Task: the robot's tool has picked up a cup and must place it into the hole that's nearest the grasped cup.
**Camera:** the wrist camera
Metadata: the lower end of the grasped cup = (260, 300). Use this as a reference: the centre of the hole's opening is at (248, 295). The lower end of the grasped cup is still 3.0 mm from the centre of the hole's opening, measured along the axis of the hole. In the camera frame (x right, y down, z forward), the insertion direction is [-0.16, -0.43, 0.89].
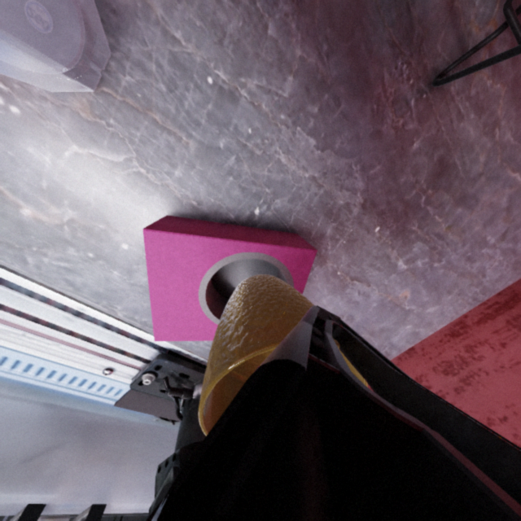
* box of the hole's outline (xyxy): [205, 258, 288, 326]
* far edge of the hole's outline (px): (255, 325)
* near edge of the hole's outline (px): (240, 259)
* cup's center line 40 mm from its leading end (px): (270, 335)
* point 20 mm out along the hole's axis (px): (251, 312)
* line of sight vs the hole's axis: 38°
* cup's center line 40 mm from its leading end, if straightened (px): (271, 339)
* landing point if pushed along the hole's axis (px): (260, 297)
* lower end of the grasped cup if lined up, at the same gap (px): (248, 298)
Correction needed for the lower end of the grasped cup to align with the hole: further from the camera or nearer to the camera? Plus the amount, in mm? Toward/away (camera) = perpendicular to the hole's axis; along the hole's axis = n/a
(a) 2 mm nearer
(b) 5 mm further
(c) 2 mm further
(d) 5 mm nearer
d
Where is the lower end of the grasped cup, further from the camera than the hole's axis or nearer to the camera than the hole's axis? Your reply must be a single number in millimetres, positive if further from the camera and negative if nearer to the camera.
5
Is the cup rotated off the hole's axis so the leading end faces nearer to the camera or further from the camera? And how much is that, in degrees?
further, 5°
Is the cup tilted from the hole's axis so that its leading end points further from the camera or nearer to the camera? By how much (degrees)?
further, 5°
